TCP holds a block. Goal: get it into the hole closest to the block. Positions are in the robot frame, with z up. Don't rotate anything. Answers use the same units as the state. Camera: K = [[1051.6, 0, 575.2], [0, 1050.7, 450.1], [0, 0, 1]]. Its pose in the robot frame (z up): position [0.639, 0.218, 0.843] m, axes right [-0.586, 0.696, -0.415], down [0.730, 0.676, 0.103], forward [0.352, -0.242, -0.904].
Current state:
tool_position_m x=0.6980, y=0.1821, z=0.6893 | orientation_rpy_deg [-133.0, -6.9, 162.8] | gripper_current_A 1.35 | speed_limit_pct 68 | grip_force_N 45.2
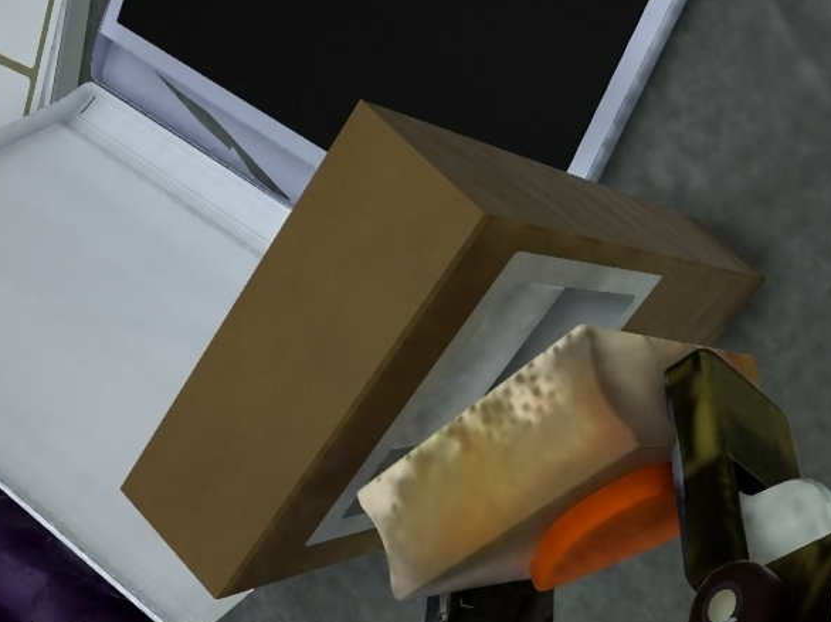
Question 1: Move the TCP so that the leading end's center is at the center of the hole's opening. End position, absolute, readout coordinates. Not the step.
x=0.7116, y=0.1637, z=0.6681

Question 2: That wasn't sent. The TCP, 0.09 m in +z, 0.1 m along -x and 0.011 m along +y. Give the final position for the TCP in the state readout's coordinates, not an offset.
x=0.5980, y=0.1931, z=0.7793
